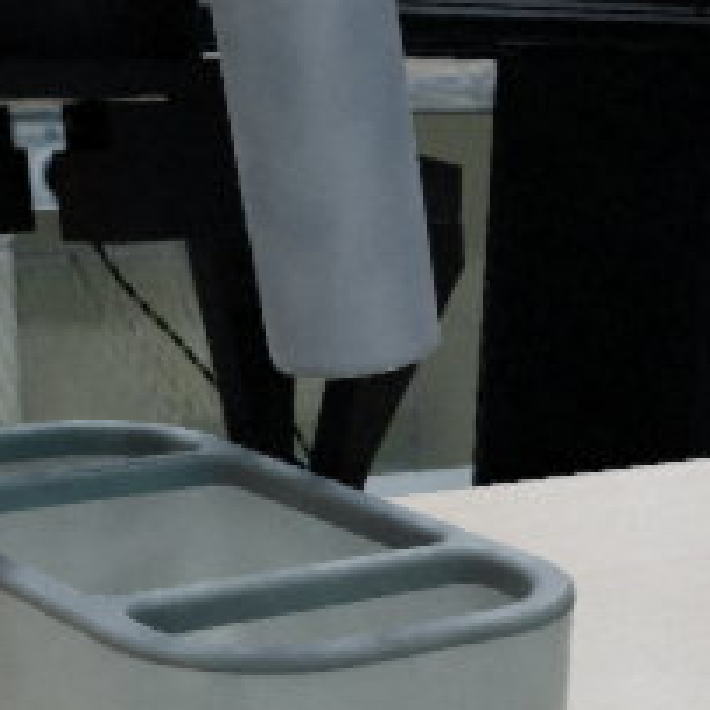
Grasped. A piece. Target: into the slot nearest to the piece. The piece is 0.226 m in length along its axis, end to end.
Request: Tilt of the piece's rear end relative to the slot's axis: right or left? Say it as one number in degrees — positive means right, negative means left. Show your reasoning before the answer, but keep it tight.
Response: Leading end at (357, 358)
30 mm back along its center line: (324, 141)
If it were straight, that would be at (358, 139)
The difference has a component of 34.0 px left
At about 7.32 px/mm, that's 34.0 / 7.32 = 4.6 mm
Its rear end leans asin(4.6 / 30) = 9° that way, so its leading end points right
Answer: -9
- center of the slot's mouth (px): (358, 597)
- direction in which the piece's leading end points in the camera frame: [0.10, 0.89, 0.45]
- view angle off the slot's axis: 73°
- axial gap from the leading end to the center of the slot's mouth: 35.6 mm
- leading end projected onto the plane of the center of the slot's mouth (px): (355, 597)
